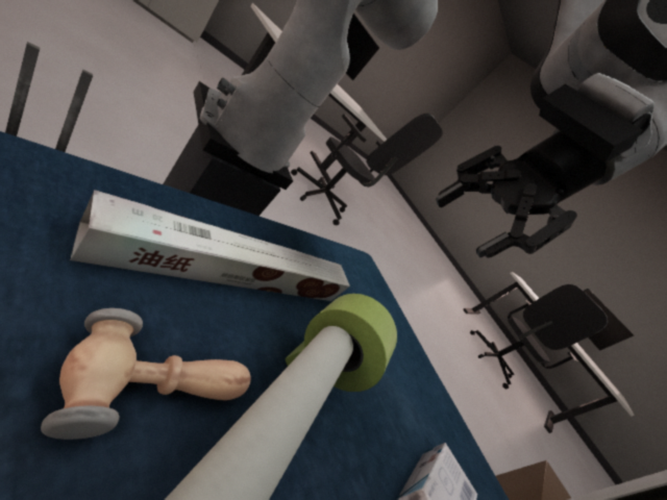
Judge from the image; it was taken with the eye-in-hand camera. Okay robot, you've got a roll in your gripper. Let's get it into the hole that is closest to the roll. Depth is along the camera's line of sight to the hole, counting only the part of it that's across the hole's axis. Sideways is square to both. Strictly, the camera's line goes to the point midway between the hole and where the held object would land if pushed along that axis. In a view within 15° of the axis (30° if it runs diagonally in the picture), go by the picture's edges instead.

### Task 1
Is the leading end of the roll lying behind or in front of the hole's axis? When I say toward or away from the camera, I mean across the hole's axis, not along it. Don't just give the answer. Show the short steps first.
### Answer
Leading end at (334, 344), hole at (342, 351)
Gap along the axis ≈ 3.1 mm
Pushed straight in, it lands at (336, 342)
Its miss has a component of 2.5 px toward the viewer
Scale that way ≈ 0.87 px/mm
Offset = 2.5 / 0.87 = 2.9 mm
Answer: In front
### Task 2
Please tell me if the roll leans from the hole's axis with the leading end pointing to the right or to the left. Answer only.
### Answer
Left
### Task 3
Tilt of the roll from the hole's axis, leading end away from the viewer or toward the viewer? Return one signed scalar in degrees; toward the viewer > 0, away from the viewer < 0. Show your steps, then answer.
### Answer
If it were straight, the roll would be seen about 37° from end-on
It's seen about 32° from end-on
Its back end leans 37 - 32 = 5° toward the viewer, so its leading end points away from the viewer
Answer: -5
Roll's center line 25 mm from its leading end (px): (325, 356)
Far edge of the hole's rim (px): (332, 363)
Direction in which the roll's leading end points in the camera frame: [0.32, -0.13, 0.94]
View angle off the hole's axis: 37°
